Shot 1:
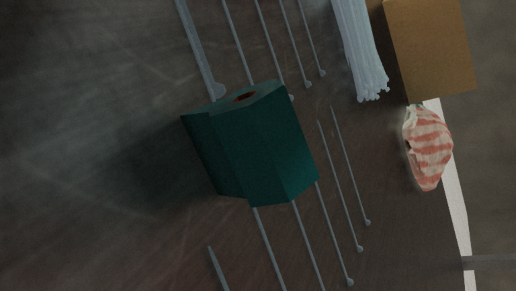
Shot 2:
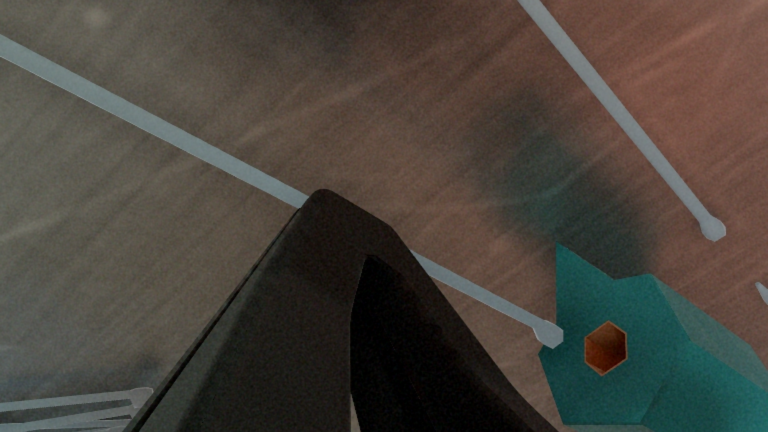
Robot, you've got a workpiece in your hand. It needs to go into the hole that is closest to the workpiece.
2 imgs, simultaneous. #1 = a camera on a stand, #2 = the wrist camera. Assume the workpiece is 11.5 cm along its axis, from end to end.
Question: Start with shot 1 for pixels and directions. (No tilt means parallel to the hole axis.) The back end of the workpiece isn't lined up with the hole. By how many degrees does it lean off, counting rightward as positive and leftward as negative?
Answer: +4°
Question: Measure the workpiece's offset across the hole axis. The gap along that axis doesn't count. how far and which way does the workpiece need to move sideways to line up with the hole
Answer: 7.6 mm right
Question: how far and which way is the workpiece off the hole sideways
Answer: 7.6 mm left
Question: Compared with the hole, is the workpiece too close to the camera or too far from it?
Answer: Too close
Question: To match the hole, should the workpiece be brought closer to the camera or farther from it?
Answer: Farther
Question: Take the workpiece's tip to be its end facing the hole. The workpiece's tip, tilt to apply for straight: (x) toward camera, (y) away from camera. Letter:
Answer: x
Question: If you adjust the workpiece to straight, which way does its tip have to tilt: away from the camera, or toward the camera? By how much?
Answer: Toward the camera, 2 degrees
